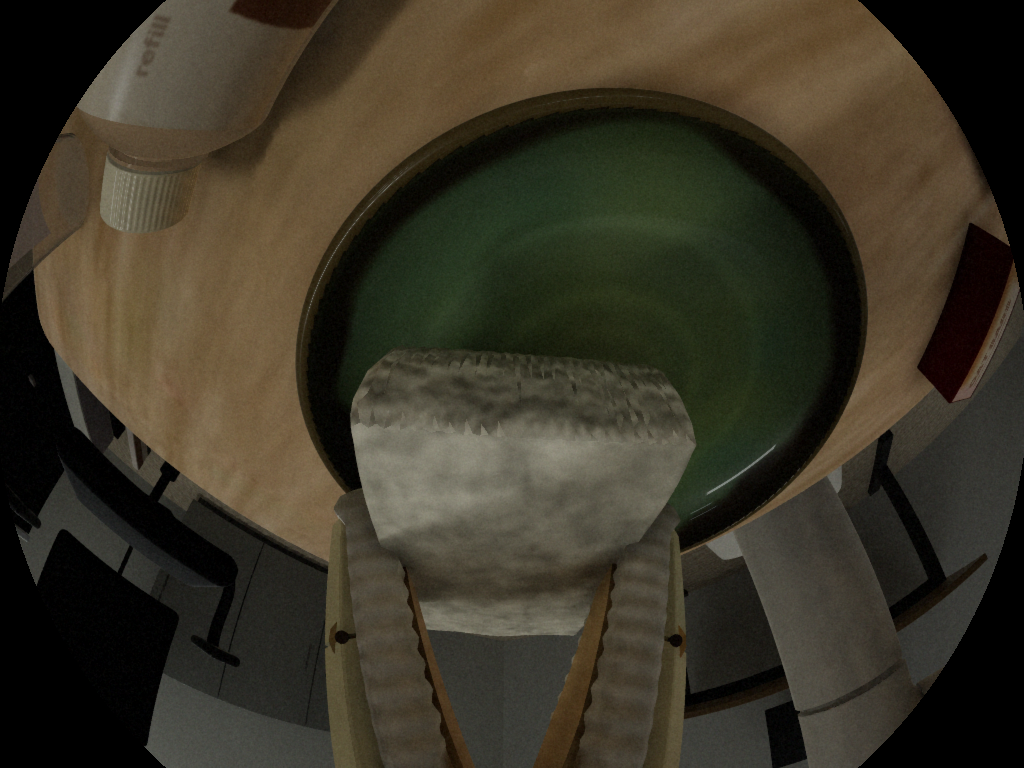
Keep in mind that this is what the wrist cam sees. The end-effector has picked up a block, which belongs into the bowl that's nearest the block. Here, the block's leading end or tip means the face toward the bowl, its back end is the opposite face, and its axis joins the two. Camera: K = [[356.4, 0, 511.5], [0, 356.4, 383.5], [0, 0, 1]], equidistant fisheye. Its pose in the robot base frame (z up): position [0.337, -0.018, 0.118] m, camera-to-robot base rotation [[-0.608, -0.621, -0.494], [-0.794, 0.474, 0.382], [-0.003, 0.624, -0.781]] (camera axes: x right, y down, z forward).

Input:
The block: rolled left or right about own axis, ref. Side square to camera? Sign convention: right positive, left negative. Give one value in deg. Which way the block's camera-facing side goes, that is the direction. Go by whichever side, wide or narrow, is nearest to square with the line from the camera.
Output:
5
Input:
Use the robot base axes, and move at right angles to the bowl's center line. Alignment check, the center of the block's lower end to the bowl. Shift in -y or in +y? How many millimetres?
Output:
-y, 34.2 mm
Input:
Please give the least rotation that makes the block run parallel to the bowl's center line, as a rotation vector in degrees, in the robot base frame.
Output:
[-5, -5, 0]
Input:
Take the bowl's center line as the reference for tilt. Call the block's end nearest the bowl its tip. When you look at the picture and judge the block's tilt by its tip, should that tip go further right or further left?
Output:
The tip should go further right.
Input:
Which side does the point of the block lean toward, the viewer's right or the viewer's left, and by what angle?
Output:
The viewer's left, 2°
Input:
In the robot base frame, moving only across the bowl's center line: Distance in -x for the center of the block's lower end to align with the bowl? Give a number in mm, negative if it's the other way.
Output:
12.1
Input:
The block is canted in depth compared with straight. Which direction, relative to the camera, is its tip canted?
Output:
Away from the camera
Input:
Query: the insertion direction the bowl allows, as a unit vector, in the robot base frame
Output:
[0.00, 0.00, -1.00]
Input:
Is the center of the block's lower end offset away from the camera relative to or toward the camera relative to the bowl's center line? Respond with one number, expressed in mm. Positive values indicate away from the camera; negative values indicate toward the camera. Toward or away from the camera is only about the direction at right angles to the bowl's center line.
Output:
5.1
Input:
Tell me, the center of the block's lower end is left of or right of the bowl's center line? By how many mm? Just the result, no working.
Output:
left, 36.0 mm
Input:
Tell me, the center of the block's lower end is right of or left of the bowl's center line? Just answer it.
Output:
left
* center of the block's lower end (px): (509, 501)
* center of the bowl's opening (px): (617, 459)
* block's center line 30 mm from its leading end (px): (509, 585)
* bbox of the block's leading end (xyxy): [391, 341, 655, 576]
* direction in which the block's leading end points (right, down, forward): [-0.01, -0.53, 0.85]
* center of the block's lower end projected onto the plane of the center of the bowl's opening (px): (509, 482)
